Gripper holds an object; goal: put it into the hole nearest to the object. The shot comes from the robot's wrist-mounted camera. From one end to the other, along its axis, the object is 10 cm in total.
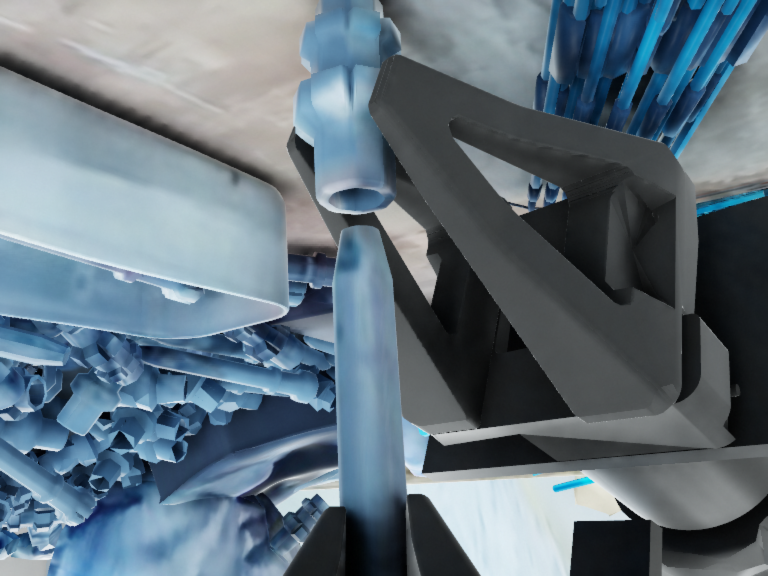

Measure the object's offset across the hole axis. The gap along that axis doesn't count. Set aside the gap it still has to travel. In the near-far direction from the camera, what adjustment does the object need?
Move it farther from the camera.
